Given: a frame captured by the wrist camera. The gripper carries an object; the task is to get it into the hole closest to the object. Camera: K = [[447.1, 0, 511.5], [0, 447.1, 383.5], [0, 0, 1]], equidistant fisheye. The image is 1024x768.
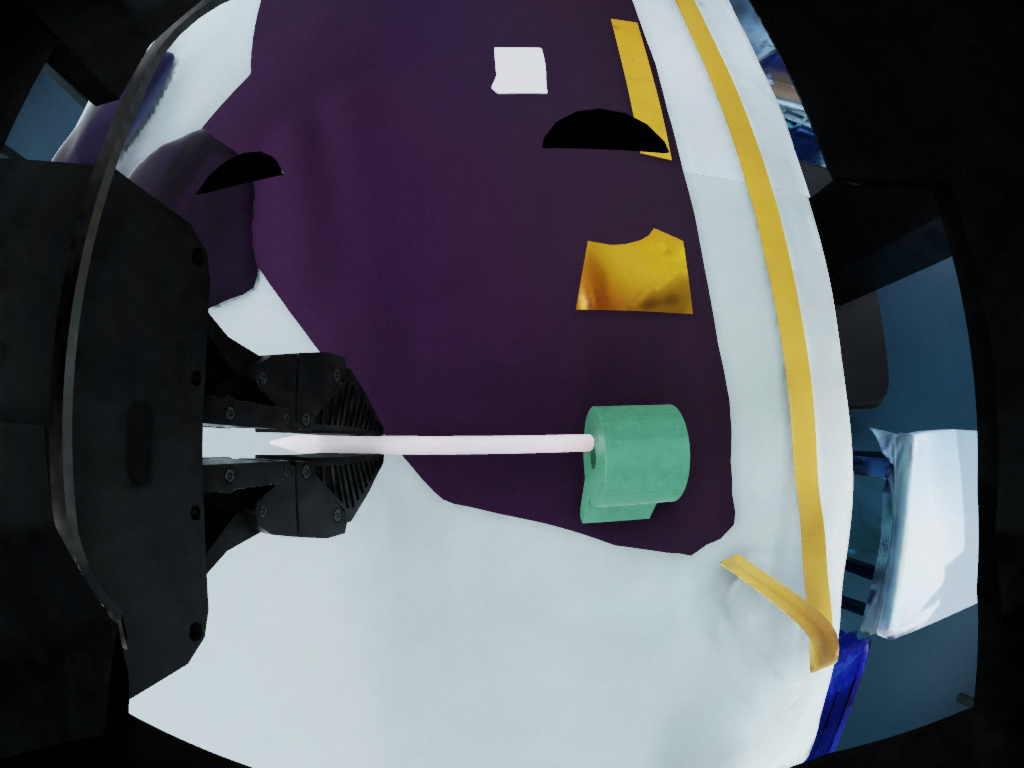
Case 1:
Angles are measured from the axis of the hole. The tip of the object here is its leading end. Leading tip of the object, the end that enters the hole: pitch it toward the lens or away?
Toward the lens
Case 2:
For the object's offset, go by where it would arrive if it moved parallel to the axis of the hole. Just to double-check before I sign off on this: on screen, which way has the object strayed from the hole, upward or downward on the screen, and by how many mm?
Upward, 7.1 mm
